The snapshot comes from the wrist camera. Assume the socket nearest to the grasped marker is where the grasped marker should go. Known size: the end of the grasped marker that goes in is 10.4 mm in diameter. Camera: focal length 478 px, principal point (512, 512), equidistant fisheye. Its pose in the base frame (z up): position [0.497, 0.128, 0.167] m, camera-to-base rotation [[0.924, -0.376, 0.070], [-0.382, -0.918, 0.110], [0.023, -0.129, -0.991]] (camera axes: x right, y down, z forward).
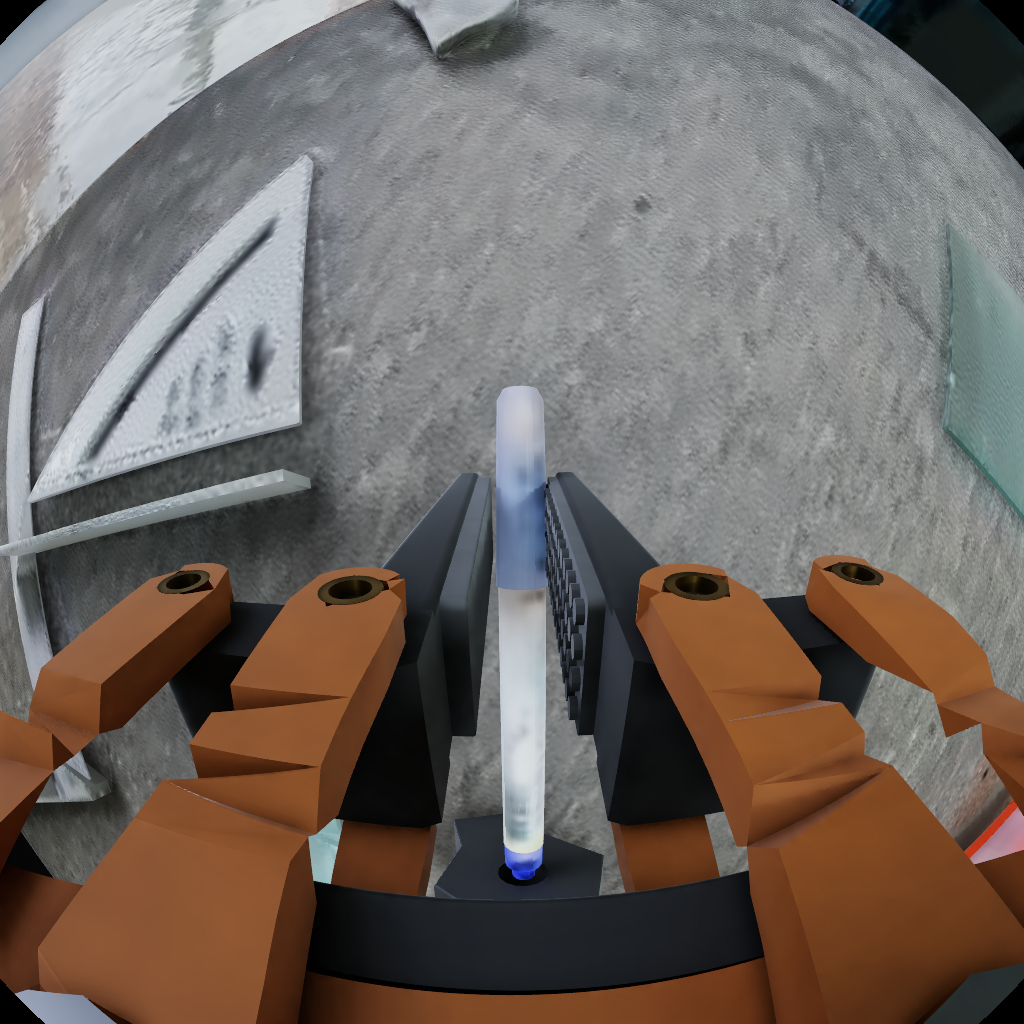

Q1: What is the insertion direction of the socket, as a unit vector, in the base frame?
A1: [-0.37, -0.93, 0.00]
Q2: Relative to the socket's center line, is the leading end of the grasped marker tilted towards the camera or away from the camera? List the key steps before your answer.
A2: If it were straight, the grasped marker would be seen about 54° from end-on
It's seen about 46° from end-on
Its rear end leans 54 - 46 = 8° towards the camera, so its leading end points away from the camera
Final answer: away
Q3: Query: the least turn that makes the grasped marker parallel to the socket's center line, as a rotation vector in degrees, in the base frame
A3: [-8, 3, 0]
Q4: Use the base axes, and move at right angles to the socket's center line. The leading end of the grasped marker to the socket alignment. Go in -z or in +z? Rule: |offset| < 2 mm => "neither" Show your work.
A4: Move right ≈ -0.2 mm, along [0.93, -0.37, 0.04]
Move away from the camera ≈ 2.5 mm, along [0.04, -0.01, -1.00]
z: -0.2 × 0.04 + 2.5 × -1.0 = -2.5 mm
Final answer: -z
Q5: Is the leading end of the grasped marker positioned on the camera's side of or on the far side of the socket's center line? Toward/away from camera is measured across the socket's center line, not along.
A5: camera's side
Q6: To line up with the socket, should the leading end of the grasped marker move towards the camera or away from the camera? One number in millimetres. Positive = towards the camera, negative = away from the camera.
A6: -2.5
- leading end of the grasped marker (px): (523, 872)
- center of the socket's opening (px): (523, 872)
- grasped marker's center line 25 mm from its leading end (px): (523, 809)
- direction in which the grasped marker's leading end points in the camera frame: [0.01, 1.00, 0.02]
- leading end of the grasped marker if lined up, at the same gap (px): (523, 868)
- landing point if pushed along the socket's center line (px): (523, 876)
